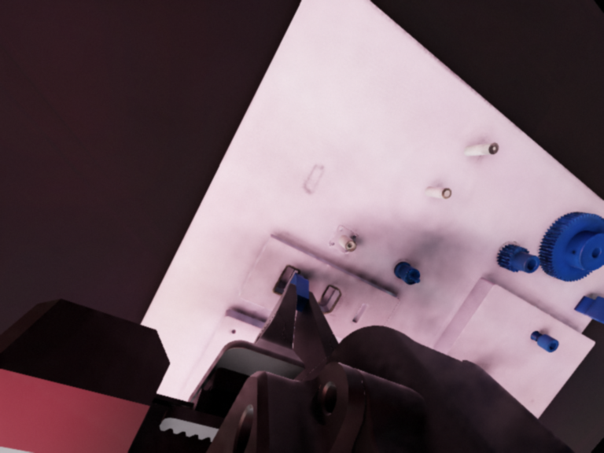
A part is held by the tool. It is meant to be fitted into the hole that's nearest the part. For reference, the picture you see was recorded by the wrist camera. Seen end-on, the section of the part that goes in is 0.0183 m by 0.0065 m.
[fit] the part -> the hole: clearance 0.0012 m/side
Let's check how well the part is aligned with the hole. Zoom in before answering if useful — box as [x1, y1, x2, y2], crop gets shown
[250, 230, 350, 330]
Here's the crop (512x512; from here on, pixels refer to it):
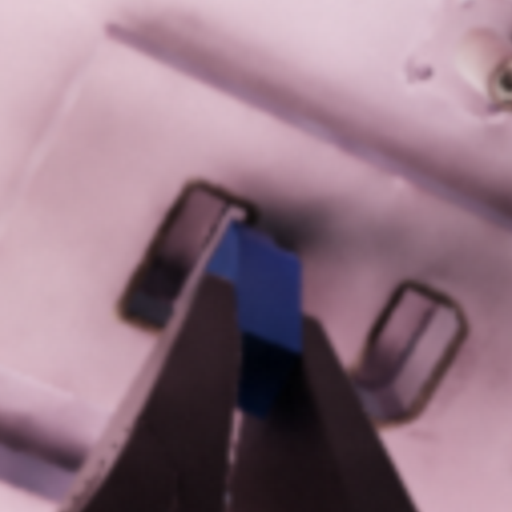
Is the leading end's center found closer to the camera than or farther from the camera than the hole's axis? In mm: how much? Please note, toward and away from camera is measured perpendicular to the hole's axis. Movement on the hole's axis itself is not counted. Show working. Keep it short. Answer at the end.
Leading end at (221, 281), hole at (186, 261)
Gap along the axis ≈ 0.8 mm
Pushed straight in, it lands at (220, 279)
Its miss has a component of 26.5 px farther from the camera
Scale that way ≈ 6.45 px/mm
Offset = 26.5 / 6.45 = 4.1 mm
Final answer: 4.1 mm farther
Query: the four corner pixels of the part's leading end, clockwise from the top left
(231, 217), (271, 234), (212, 344), (171, 328)
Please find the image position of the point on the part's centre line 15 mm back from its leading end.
(237, 331)
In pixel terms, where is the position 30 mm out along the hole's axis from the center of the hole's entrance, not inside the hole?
(214, 370)
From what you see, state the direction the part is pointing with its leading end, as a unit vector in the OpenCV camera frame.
[-0.17, -0.20, 0.96]
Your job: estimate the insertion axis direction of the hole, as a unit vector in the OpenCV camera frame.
[-0.17, -0.22, 0.96]
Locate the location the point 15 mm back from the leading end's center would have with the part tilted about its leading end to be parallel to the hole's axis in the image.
(237, 332)
